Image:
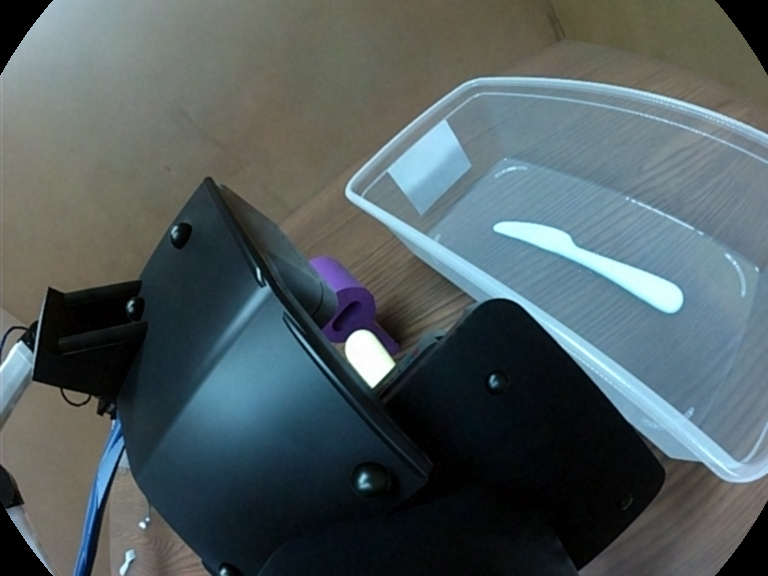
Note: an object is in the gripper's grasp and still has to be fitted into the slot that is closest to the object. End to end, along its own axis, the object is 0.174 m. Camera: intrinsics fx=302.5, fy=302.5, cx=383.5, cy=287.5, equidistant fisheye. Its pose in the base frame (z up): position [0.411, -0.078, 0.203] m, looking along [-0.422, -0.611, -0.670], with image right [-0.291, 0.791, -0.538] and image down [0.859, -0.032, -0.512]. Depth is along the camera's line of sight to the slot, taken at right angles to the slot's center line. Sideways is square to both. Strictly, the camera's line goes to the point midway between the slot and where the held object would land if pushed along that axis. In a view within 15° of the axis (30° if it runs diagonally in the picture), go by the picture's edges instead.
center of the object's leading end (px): [352, 336]
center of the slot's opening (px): [347, 316]
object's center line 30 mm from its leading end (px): [375, 365]
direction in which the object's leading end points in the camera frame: [-0.52, -0.45, 0.73]
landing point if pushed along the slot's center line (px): [342, 323]
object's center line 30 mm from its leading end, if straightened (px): [374, 365]
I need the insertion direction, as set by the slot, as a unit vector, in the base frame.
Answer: [-0.55, -0.84, 0.00]
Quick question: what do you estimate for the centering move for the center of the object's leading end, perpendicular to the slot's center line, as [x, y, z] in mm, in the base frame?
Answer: [-4.8, 3.1, 0.9]
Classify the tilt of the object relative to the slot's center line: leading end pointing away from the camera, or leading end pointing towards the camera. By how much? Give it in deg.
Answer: towards, 1.2°
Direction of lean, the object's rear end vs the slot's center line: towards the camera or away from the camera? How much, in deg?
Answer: away, 1.2°
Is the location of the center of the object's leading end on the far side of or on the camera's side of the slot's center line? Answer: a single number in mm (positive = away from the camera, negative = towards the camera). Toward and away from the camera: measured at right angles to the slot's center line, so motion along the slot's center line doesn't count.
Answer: 2.1
